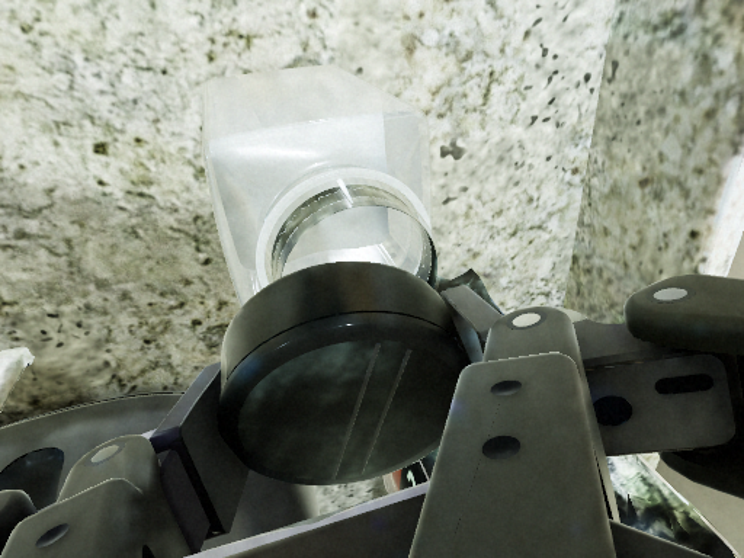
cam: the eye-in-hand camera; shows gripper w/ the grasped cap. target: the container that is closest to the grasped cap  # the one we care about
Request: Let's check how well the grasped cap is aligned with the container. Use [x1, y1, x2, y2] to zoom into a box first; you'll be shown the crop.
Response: [40, 80, 500, 540]
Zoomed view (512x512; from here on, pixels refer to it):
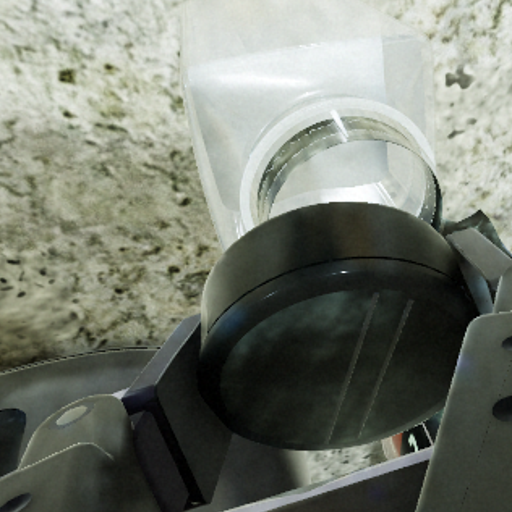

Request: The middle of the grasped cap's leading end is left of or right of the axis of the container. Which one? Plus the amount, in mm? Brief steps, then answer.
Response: Leading end at (334, 301), container at (358, 225)
Gap along the axis ≈ 23.0 mm
Pushed straight on, it lands at (313, 245)
Its miss has a component of 50.3 px left
Scale that way ≈ 3.98 px/mm
Offset = 50.3 / 3.98 = 12.6 mm
=> Left, 12.6 mm

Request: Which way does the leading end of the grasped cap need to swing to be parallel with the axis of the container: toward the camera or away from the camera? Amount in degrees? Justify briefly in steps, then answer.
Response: Leading end at (334, 301)
10 mm back along its center line: (341, 337)
If it were straight, that would be at (346, 331)
The difference has a component of 3.7 px away from the camera
At about 3.64 px/mm, that's 3.7 / 3.64 = 1.0 mm
Its back end leans asin(1.0 / 10) = 6° that way, so its leading end points toward the camera
=> Away, 6 deg

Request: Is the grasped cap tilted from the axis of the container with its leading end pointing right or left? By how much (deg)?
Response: Right, 8 deg
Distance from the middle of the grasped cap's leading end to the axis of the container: 12.6 mm
